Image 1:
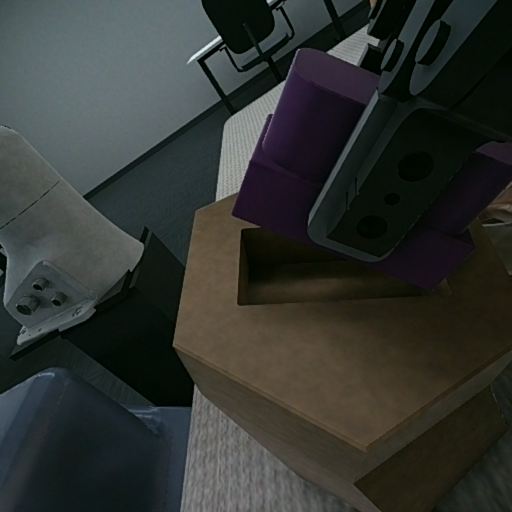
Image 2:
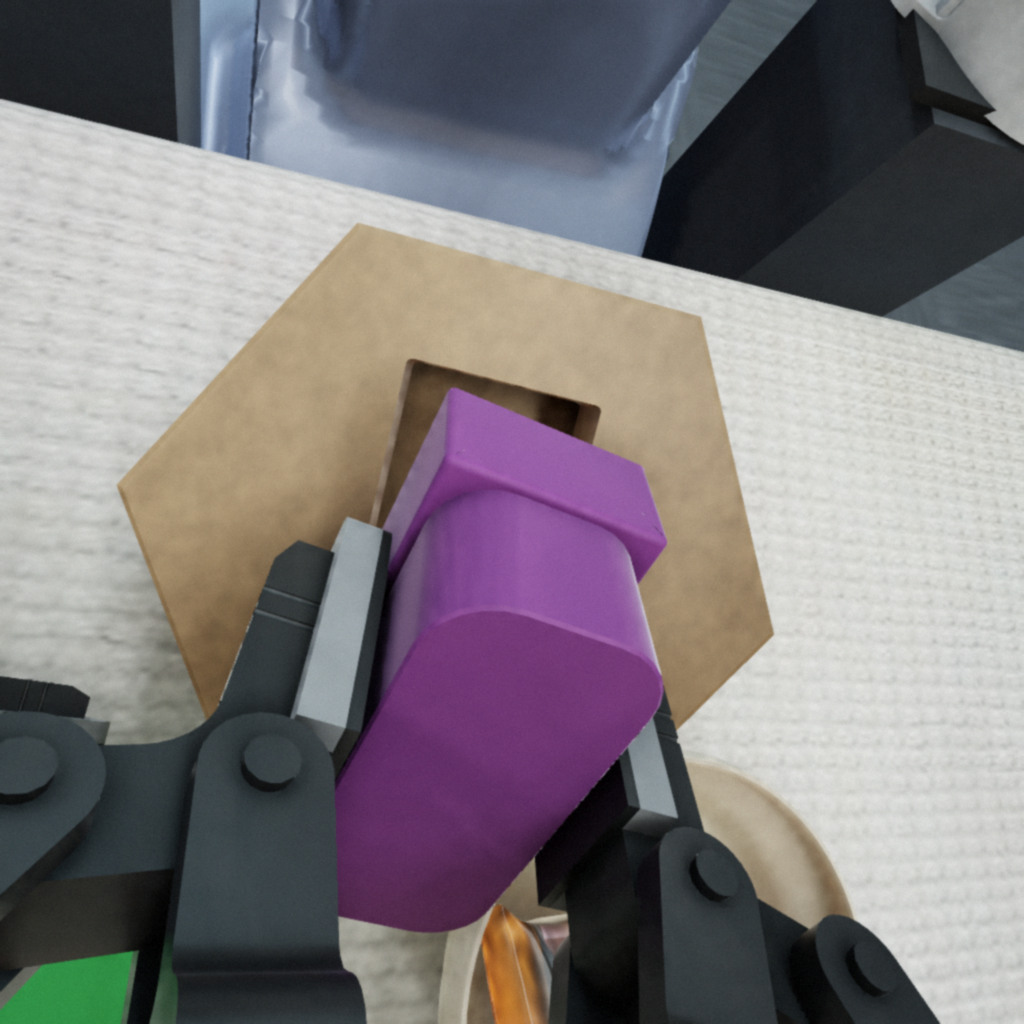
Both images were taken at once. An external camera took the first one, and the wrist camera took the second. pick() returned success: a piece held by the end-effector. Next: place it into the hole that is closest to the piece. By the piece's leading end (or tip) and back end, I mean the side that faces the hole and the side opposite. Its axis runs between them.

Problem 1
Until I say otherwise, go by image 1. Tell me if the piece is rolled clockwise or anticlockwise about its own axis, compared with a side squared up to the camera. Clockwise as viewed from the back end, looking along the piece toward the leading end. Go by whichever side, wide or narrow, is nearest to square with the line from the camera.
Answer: Anticlockwise
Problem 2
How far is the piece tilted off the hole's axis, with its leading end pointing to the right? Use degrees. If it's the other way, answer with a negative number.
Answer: -23.4
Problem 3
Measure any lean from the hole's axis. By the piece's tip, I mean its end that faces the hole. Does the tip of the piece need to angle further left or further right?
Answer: Further right
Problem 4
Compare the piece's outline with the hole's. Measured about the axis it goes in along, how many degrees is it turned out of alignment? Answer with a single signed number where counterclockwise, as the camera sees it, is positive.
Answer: -10.3 degrees
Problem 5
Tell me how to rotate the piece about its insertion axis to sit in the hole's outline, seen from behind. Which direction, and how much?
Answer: Counterclockwise, 10.3 degrees
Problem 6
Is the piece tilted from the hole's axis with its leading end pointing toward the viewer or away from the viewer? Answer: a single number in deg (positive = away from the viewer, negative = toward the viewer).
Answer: -8.9
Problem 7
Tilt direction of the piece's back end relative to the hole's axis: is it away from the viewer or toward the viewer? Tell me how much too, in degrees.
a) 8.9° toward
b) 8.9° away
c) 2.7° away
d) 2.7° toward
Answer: b
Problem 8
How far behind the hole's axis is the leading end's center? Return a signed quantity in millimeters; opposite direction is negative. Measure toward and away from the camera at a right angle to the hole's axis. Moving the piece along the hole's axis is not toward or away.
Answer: -0.4
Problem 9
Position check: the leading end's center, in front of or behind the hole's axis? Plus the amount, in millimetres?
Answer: In front, 0.4 mm
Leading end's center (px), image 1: [335, 222]
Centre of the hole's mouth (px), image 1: [334, 257]
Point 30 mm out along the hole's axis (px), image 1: [339, 190]
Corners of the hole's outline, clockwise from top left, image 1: [240, 228], [420, 215], [452, 294], [236, 306]
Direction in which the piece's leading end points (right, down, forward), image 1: [-0.31, 0.67, 0.67]
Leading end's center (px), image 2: [461, 586]
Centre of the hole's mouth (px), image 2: [461, 564]
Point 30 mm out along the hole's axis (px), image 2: [463, 612]
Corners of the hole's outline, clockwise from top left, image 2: [407, 357], [602, 407], [510, 752], [325, 715]
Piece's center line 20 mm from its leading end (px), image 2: [459, 679]
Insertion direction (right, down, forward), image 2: [-0.07, -0.17, 0.98]
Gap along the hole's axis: 17.7 mm
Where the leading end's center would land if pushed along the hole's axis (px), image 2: [460, 560]
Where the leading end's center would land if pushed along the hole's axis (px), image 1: [333, 258]
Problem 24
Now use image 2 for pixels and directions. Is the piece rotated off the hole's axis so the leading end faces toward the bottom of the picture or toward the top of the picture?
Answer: Up
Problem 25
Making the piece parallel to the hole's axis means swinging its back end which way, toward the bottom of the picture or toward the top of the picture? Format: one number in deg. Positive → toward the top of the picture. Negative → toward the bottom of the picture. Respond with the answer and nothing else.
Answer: 24.8
